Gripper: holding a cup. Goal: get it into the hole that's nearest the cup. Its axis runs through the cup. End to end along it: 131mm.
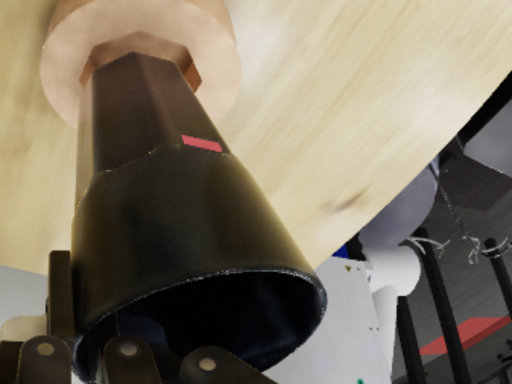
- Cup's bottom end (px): [134, 99]
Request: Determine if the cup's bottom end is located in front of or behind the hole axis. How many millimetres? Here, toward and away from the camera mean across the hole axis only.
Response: 5 mm behind
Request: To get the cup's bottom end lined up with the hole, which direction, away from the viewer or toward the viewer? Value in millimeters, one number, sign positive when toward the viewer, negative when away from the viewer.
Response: 5
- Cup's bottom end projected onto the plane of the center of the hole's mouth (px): [134, 88]
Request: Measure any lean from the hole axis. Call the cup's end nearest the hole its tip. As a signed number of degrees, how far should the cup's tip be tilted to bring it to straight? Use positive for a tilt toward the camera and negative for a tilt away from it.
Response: +9°
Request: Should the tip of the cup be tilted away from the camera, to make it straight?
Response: No
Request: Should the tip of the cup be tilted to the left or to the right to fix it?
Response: The tip should be tilted to the right.
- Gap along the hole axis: 8 mm
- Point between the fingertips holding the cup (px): [77, 275]
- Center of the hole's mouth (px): [140, 81]
